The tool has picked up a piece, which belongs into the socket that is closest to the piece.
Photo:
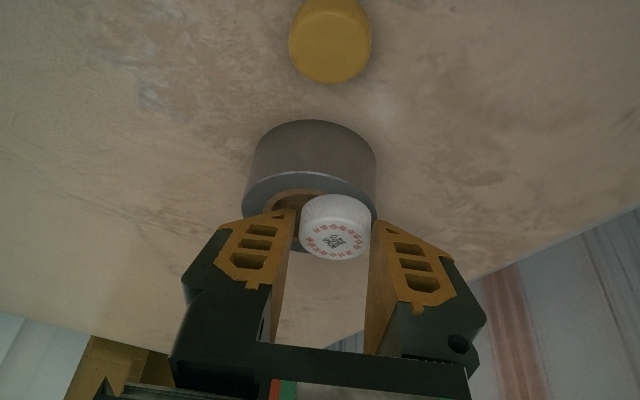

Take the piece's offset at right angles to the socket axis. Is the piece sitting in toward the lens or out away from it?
in
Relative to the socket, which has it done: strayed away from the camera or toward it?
toward
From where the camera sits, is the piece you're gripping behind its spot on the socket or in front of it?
In front
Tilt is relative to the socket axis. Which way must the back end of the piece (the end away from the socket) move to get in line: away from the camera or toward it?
Away from the camera
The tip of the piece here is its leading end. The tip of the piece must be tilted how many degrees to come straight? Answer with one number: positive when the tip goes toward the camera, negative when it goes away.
+1.6°
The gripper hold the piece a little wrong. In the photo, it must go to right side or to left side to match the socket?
Left side
